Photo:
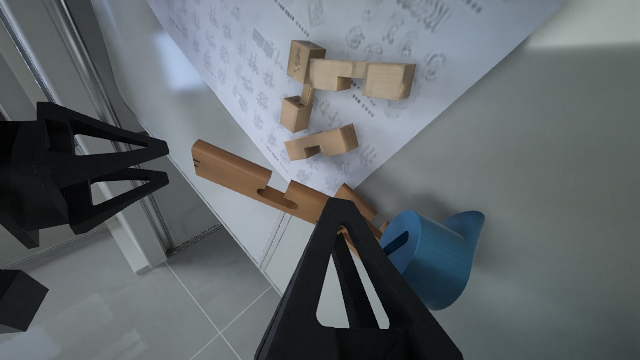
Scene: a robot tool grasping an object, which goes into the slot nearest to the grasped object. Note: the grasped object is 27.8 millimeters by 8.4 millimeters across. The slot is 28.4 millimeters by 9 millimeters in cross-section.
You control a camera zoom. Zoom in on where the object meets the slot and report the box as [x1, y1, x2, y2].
[170, 60, 450, 340]
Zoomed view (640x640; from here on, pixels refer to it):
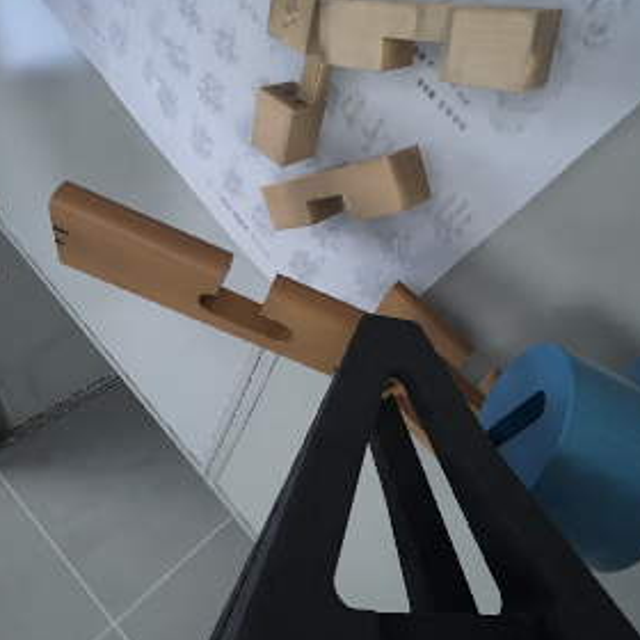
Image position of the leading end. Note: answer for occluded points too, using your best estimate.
[404, 370]
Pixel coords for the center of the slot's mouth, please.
[512, 424]
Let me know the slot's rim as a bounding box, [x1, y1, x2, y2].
[482, 389, 545, 455]
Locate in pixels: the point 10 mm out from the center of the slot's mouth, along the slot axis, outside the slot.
[478, 407]
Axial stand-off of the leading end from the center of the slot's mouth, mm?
32 mm
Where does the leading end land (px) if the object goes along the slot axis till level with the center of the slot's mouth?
[511, 425]
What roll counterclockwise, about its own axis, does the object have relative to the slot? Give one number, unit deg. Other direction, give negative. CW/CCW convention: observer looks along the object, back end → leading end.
-8
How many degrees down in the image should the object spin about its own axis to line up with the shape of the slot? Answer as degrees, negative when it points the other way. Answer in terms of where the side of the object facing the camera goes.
-8
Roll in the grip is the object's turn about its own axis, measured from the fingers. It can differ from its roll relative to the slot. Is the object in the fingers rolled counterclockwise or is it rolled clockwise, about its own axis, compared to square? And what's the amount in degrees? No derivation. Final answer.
clockwise, 2°
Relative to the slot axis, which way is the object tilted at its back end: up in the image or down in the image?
down
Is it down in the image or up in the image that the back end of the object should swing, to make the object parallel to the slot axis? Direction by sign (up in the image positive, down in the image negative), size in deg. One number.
4
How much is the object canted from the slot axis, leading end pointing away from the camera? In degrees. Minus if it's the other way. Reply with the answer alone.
4
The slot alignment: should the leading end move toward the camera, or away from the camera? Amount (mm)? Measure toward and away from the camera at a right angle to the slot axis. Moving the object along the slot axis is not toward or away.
0 mm
